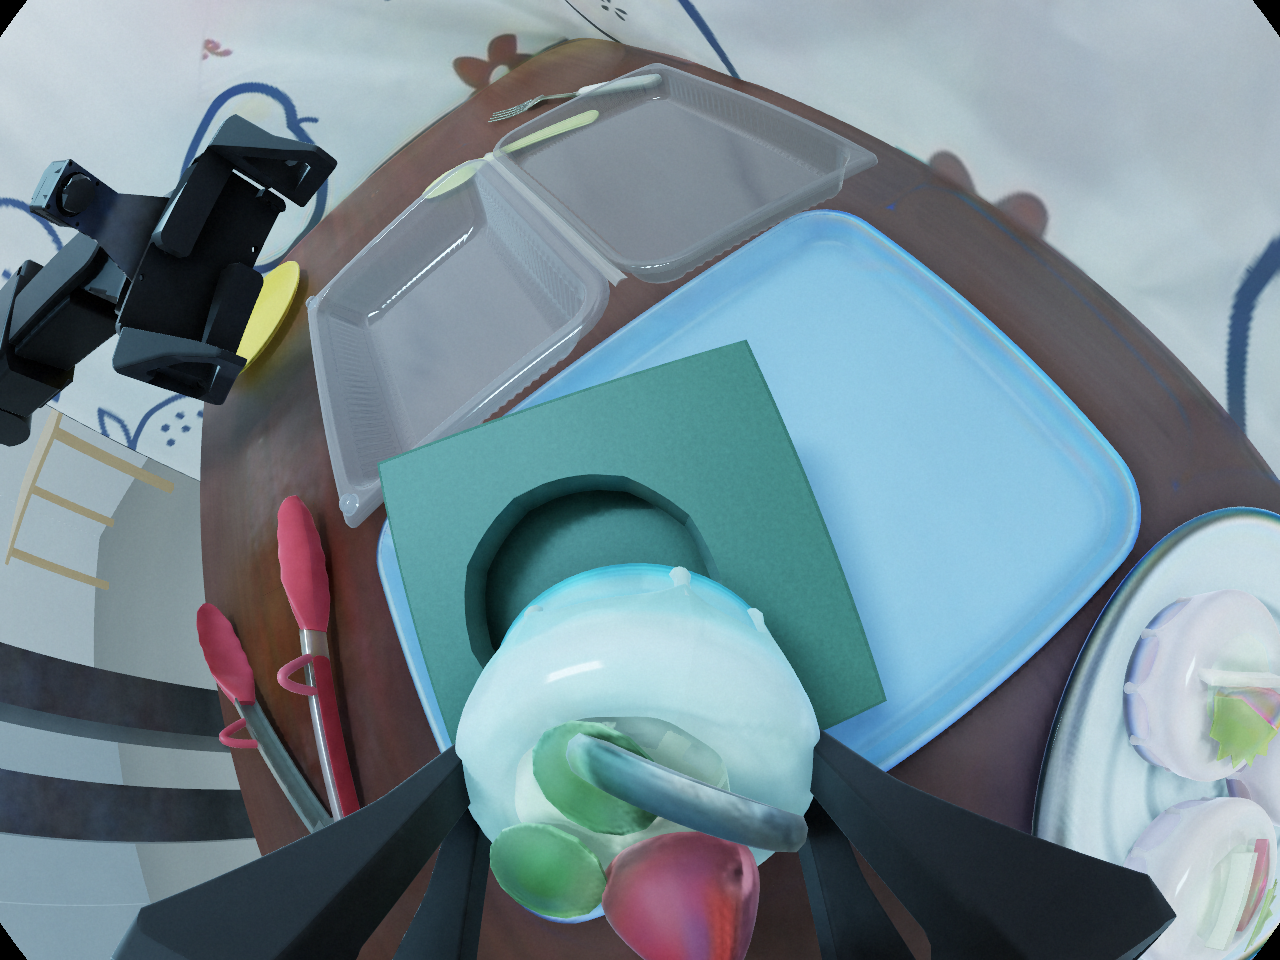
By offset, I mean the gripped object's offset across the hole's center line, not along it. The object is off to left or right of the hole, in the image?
Right
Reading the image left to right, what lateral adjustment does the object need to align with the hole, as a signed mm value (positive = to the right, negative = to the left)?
-13 mm
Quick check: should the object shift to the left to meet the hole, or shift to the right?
It should shift to the left.
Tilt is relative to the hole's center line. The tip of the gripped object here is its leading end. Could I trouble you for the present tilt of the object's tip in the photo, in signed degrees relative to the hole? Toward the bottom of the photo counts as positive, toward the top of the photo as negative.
-23°
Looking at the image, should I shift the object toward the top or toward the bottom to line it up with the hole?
Shift it toward the top of the image.
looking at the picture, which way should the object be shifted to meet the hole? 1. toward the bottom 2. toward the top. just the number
2
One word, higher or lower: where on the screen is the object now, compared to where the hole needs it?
lower
